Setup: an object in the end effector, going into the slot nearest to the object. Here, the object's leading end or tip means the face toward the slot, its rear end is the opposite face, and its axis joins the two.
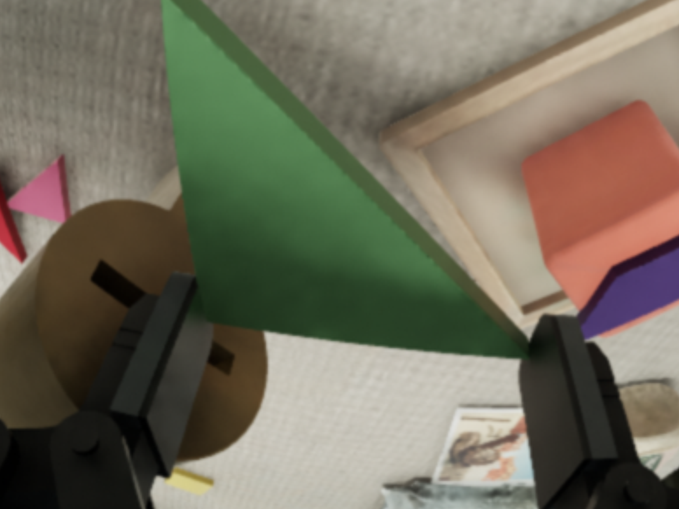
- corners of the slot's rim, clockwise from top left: (100, 258), (234, 354), (229, 376), (89, 279)

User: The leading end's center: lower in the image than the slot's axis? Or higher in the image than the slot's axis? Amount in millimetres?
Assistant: lower, 3.0 mm

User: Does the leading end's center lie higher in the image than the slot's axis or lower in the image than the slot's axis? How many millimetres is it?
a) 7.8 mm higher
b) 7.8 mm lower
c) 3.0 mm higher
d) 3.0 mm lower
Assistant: d
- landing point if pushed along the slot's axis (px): (166, 336)

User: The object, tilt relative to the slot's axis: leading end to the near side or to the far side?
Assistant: far side

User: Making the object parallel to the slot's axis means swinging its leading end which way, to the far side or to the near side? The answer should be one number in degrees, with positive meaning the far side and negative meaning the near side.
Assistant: -2
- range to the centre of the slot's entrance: 13.4 cm

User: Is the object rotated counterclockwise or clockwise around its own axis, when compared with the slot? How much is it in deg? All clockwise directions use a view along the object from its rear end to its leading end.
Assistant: counterclockwise, 2°

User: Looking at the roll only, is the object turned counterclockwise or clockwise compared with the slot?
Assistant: counterclockwise

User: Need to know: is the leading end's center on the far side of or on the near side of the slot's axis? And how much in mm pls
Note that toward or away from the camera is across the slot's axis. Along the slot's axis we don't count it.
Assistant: near side, 2.6 mm
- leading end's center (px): (208, 310)
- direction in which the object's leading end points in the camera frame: [-0.79, 0.43, 0.45]
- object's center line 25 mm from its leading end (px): (288, 271)
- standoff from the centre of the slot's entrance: 17.2 mm

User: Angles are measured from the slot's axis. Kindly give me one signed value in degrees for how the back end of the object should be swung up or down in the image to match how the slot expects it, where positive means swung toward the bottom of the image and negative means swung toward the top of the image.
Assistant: -3°
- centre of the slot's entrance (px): (166, 321)
